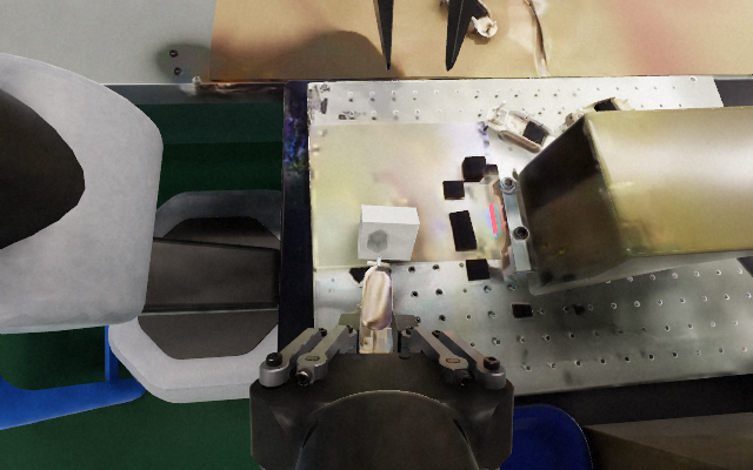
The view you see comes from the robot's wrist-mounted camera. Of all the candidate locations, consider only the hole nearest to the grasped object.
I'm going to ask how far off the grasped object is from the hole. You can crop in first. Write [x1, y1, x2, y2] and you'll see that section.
[290, 190, 460, 360]
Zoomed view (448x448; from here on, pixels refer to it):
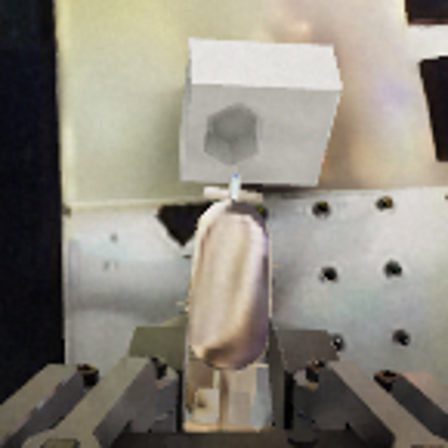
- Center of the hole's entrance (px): (233, 135)
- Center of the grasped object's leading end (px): (231, 188)
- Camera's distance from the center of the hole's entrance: 28.1 cm
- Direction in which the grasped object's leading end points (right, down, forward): [0.04, -0.68, 0.73]
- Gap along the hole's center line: 20 mm
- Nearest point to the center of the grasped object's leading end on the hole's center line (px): (237, 180)
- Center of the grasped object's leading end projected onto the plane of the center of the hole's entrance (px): (228, 143)
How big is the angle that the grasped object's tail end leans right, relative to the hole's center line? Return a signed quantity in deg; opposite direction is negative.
-5.8
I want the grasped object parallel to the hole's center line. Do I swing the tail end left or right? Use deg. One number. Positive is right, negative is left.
5.8
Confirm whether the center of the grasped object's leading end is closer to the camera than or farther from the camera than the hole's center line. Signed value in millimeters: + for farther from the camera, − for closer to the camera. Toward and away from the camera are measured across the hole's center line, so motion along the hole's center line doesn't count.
4
